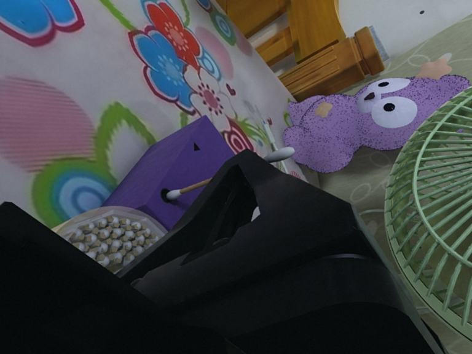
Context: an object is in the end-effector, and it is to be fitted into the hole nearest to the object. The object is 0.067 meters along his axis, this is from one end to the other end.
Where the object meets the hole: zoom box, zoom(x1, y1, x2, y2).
zoom(130, 140, 230, 240)
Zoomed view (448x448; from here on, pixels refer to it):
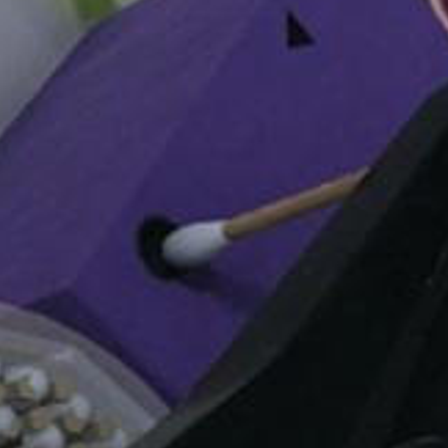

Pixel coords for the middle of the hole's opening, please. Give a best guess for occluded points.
[163, 248]

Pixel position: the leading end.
[167, 254]

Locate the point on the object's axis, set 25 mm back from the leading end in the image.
[340, 191]

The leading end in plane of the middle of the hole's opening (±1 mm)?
yes

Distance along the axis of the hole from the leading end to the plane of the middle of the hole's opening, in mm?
0.5 mm

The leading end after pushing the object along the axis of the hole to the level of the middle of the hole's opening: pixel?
[164, 255]

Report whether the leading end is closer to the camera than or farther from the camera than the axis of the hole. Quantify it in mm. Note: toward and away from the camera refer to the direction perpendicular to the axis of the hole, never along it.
closer, 0.3 mm

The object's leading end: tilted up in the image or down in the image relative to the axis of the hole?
up

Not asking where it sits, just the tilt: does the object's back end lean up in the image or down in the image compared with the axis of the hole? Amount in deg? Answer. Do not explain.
down, 1.9°

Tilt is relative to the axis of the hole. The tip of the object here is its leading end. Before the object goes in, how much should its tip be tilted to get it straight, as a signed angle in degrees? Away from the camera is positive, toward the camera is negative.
-5.1°

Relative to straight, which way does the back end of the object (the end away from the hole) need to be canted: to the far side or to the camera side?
Far side
